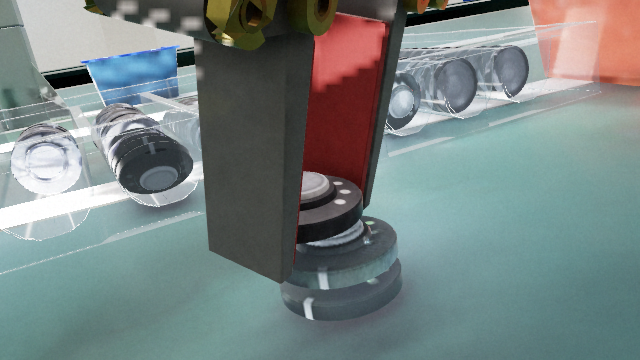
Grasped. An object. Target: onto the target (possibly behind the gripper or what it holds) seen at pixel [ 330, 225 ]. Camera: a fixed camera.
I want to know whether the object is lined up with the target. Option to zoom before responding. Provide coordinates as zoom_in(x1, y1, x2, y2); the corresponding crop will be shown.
zoom_in(160, 90, 380, 310)
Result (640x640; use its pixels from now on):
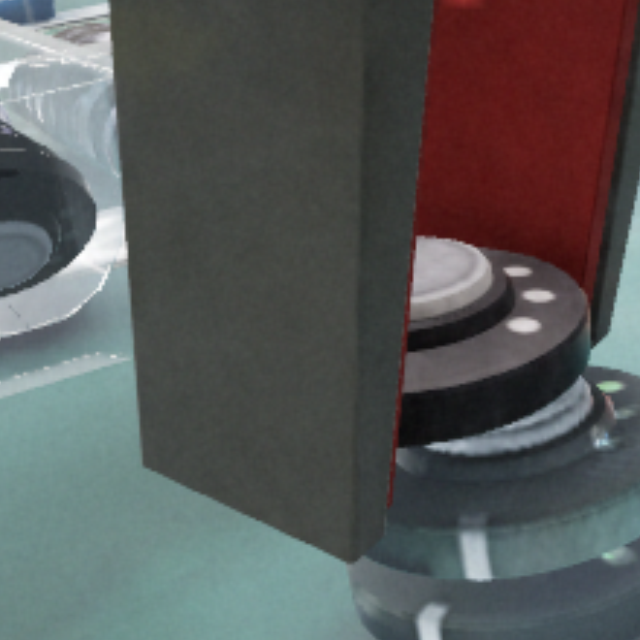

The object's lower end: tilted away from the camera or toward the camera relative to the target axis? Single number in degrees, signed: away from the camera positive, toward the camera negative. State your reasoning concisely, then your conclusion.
If it were straight, the object would be seen about 68° from end-on
It's seen about 65° from end-on
Its upper end leans 68 - 65 = 3° toward the camera, so its lower end points away from the camera
Answer: 3

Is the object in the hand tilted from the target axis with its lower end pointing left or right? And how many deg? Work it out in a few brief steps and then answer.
Lower end at (406, 359)
10 mm back along its center line: (397, 265)
If it were straight, that would be at (389, 264)
The difference has a component of 7.5 px right
At about 10.45 px/mm, that's 7.5 / 10.45 = 0.7 mm
Its upper end leans asin(0.7 / 10) = 4° that way, so its lower end points left
Answer: 4° left

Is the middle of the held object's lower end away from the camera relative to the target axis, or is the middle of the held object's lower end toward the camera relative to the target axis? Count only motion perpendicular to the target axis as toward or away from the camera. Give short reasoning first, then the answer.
Lower end at (406, 359), target at (497, 393)
Gap along the axis ≈ 4.2 mm
Pushed straight on, it lands at (413, 398)
Its miss has a component of 9.9 px away from the camera
Scale that way ≈ 4.06 px/mm
Offset = 9.9 / 4.06 = 2.4 mm
Answer: Away
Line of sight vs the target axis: 66°
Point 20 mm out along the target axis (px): (466, 198)
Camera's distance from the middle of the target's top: 14.0 cm
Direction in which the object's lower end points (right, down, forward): [0.07, 0.93, 0.37]
